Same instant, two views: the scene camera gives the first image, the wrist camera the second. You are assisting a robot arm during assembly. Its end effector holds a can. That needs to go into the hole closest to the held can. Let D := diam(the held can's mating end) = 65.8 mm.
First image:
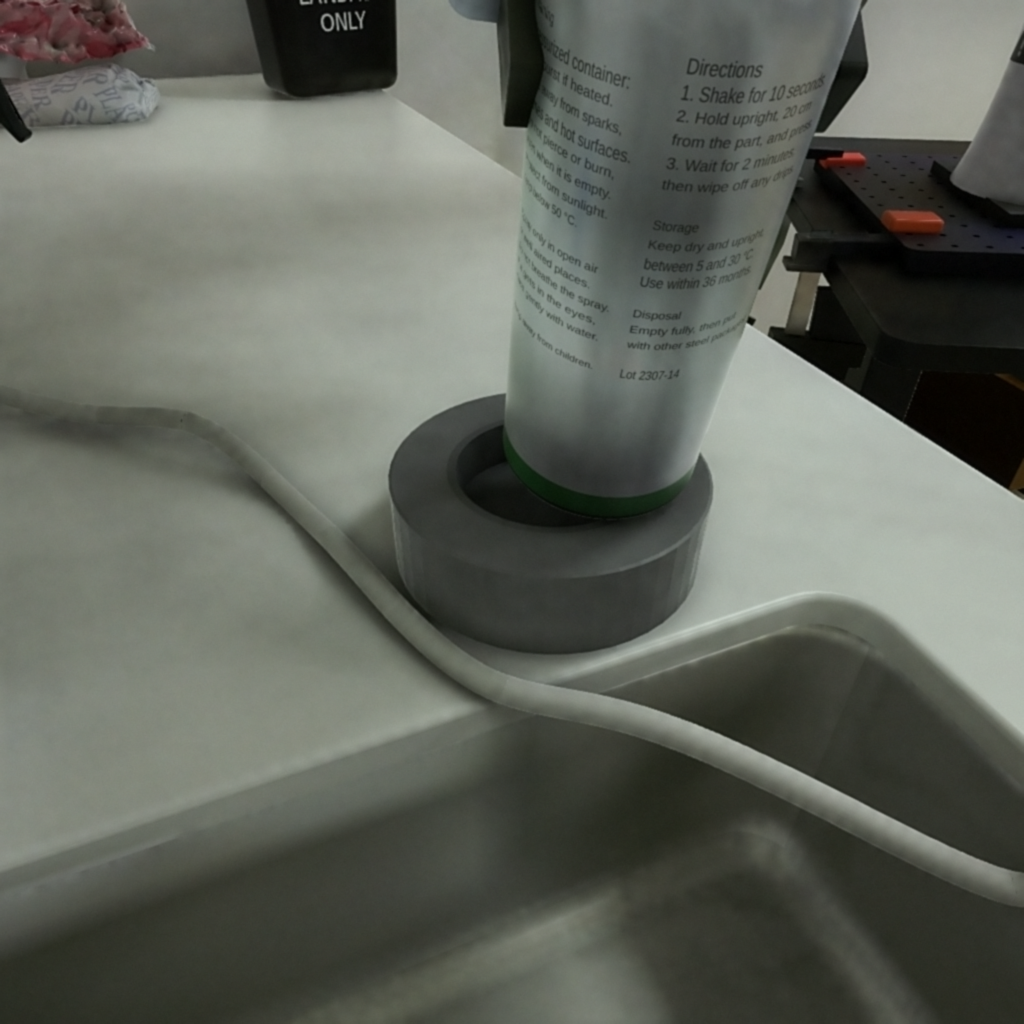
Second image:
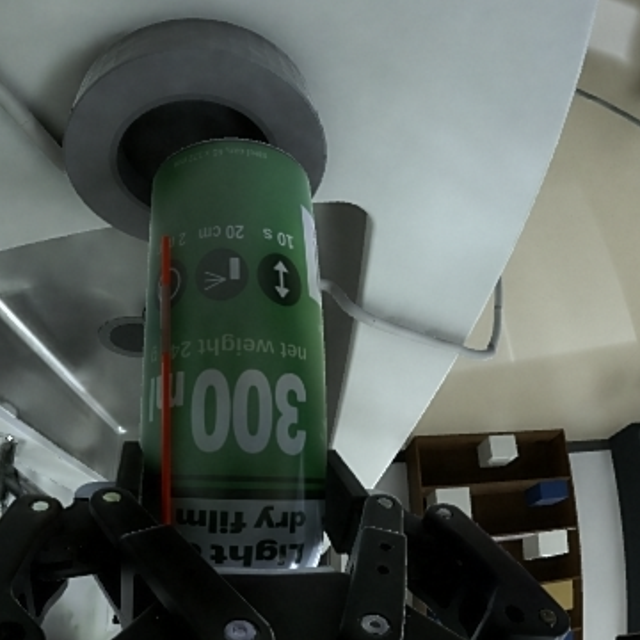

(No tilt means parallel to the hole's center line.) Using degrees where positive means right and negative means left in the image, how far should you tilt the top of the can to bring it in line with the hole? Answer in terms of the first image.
-4°
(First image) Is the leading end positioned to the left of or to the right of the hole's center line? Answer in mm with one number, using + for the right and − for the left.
16.0
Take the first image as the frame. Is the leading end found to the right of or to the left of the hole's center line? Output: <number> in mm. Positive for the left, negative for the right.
-16.0
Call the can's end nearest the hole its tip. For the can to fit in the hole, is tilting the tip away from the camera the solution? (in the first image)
No
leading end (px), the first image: [597, 449]
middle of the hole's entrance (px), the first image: [550, 467]
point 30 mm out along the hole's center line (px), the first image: [553, 392]
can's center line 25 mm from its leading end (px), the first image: [608, 395]
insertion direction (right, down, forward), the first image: [-0.01, 0.79, 0.61]
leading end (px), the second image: [230, 185]
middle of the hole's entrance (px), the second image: [194, 164]
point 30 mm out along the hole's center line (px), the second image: [193, 210]
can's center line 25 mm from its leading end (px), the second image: [232, 234]
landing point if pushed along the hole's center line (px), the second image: [230, 173]
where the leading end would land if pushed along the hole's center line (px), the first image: [595, 470]
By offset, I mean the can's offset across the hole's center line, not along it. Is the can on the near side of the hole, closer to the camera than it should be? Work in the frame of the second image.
No
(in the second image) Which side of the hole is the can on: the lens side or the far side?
the far side
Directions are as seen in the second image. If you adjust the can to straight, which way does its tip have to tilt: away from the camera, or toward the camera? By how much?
Away from the camera, 13 degrees
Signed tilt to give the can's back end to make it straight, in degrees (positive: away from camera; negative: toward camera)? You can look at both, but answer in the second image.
-13°
